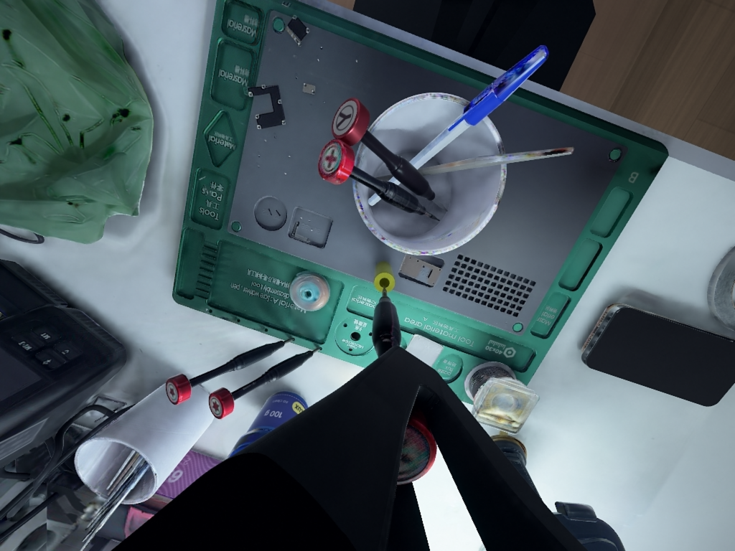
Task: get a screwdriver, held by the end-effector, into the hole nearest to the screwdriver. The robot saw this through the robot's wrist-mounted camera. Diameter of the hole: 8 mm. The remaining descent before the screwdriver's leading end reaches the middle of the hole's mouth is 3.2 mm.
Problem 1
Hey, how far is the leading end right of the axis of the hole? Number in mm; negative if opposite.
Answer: 0
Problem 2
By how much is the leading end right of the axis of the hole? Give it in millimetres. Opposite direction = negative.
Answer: 0
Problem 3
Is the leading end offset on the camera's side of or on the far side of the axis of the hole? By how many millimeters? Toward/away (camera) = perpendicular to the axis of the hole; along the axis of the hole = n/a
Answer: 2 mm to the far side
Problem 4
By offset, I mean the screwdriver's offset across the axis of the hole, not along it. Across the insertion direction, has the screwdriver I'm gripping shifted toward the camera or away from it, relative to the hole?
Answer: It has shifted away from the camera.
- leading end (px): (384, 286)
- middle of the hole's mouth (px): (384, 282)
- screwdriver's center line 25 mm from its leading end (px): (384, 296)
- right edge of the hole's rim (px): (389, 282)
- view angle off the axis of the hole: 15 degrees
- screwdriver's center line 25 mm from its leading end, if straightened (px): (385, 296)
